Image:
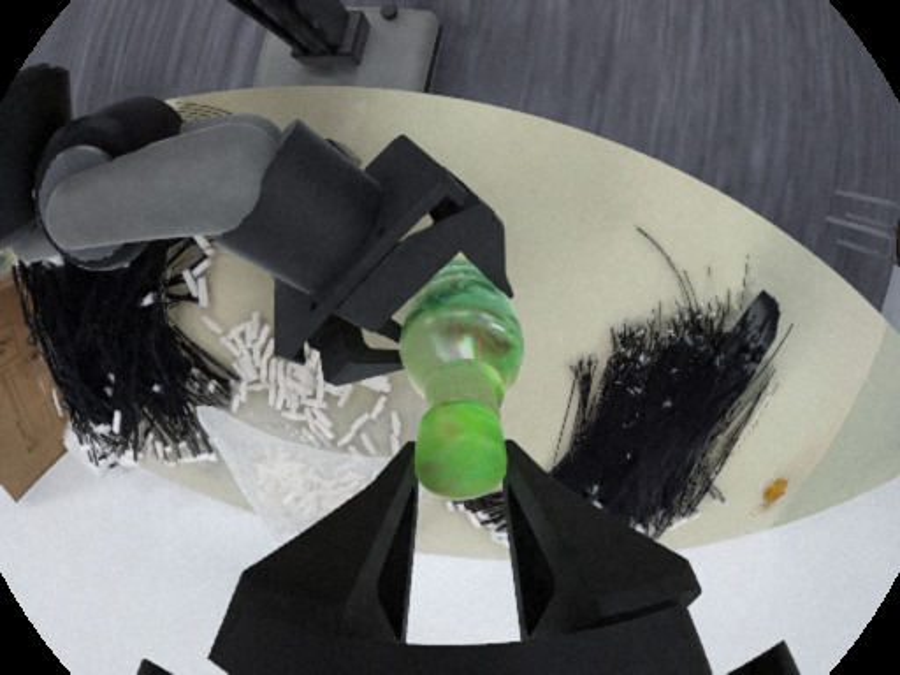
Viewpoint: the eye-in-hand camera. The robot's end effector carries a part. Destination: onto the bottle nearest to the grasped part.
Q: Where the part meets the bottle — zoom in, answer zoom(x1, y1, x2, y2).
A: zoom(360, 320, 540, 500)
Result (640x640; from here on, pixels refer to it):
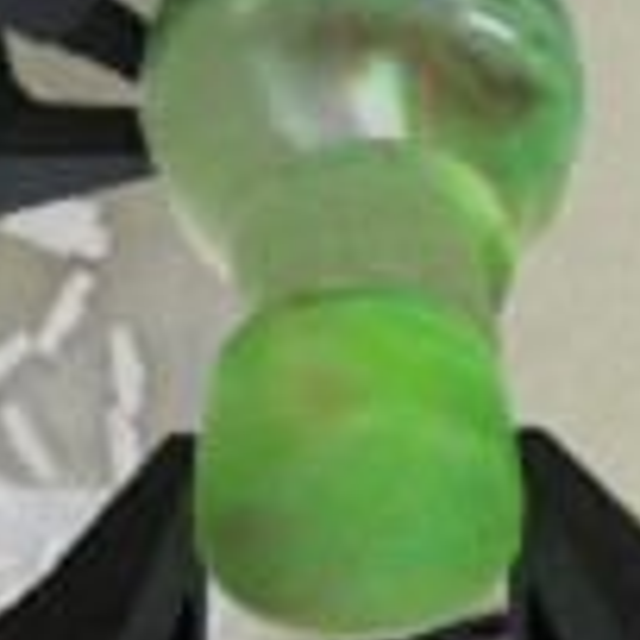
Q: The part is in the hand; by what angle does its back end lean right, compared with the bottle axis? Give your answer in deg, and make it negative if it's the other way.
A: 1
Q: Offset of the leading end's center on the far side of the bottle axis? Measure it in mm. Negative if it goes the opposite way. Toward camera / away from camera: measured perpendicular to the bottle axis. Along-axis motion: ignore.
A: 3.7
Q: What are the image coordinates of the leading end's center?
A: (353, 404)
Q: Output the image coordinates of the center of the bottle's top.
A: (378, 362)
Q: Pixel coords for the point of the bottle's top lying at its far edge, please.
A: (380, 455)
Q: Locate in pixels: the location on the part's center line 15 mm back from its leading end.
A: (357, 510)
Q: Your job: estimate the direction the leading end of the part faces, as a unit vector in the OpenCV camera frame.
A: [0.00, -0.40, 0.92]
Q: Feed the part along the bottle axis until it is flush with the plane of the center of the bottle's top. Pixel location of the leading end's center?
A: (353, 392)
